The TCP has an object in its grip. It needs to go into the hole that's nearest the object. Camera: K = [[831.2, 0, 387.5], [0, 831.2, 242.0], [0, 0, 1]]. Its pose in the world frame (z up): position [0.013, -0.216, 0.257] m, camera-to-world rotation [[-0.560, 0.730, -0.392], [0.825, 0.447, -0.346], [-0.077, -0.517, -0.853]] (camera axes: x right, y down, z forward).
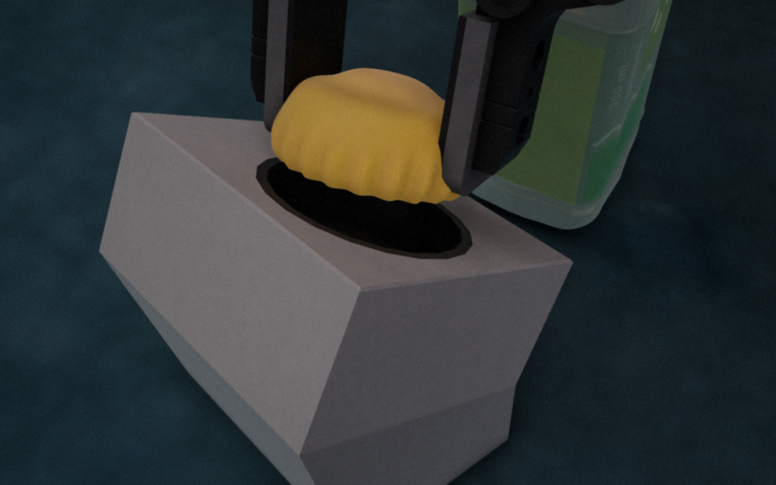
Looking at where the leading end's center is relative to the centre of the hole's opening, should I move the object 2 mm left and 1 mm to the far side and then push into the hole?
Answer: No. That move goes the wrong way. Tilt the object's tail end 7° right and 3° to the near side, pivoting on its leading end. Shift the object 2 mm right and 1 mm to the far side. Then guide it straight in.
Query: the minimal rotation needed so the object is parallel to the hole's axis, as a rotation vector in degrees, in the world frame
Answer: [-5, 0, -5]
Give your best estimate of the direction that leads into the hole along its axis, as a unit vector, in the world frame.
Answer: [0.68, 0.00, -0.73]
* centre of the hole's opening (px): (366,203)
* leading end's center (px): (369,173)
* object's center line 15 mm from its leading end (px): (383,109)
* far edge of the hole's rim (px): (375,175)
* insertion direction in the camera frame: [-0.33, 0.88, 0.35]
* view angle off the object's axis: 76°
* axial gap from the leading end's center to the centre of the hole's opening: 8 mm
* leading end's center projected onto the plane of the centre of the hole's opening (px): (358,202)
